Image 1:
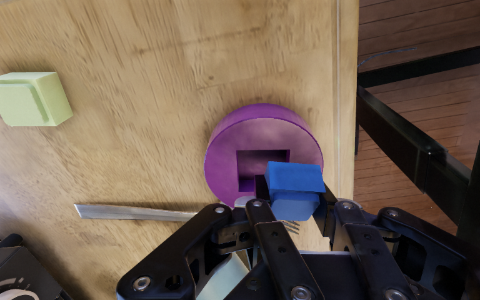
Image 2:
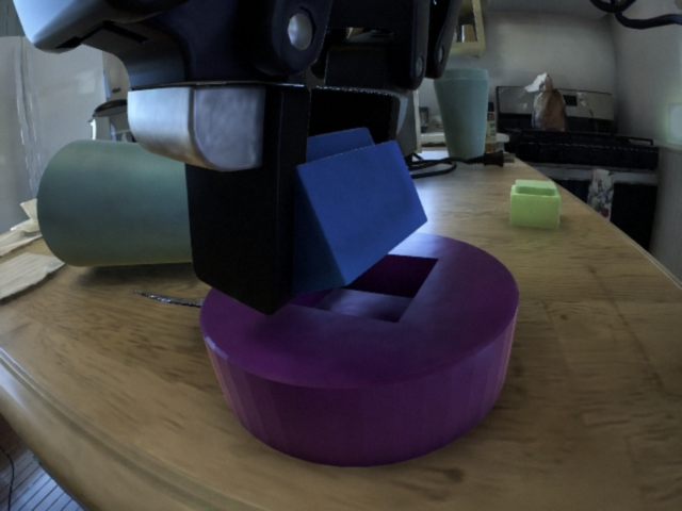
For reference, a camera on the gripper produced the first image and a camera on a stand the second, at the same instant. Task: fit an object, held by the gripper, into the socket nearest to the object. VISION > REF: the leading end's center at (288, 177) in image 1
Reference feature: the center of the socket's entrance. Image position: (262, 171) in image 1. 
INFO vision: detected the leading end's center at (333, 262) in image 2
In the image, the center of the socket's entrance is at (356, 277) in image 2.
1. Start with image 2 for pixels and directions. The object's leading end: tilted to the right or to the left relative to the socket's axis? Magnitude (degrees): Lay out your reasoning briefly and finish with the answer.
Leading end at (333, 262)
20 mm back along its center line: (296, 174)
If it were straight, that would be at (323, 167)
The difference has a component of 28.7 px to the left
At about 4.95 px/mm, that's 28.7 / 4.95 = 5.8 mm
Its rear end leans asin(5.8 / 20) = 17° that way, so its leading end points to the right
Final answer: right, 17°
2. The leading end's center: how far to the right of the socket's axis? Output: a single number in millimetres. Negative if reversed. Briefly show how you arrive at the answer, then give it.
Leading end at (333, 262), socket at (356, 277)
Gap along the axis ≈ 11.1 mm
Pushed straight in, it lands at (339, 307)
Its miss has a component of 20.1 px to the left
Scale that way ≈ 4.08 px/mm
Offset = 20.1 / 4.08 = 4.9 mm
Final answer: -4.9
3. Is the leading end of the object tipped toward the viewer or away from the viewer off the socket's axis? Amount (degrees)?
toward, 10°
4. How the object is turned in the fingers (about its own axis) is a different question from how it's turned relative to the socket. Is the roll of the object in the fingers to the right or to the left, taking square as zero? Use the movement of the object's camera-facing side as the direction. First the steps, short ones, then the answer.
Across its leading end, its midline runs from (286, 273) to (396, 247)
Square in the fingers, that would run from (282, 275) to (400, 244)
So it's rolled about 5° to the left
Final answer: left
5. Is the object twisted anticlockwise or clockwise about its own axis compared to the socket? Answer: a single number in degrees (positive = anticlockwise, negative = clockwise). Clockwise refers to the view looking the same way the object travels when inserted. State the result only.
-8
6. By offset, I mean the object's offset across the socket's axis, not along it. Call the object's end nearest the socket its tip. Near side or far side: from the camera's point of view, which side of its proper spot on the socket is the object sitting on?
Near side
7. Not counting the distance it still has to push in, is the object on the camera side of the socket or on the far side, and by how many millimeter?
On the camera side, 15.5 mm.
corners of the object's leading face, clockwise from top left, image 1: (268, 160), (320, 164), (304, 191), (260, 188)
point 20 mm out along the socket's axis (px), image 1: (264, 190)
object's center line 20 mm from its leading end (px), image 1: (291, 205)
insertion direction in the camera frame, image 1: [0.03, -0.51, 0.86]
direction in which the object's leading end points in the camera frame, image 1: [0.02, -0.77, 0.64]
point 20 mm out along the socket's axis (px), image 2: (349, 203)
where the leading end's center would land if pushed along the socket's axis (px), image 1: (285, 167)
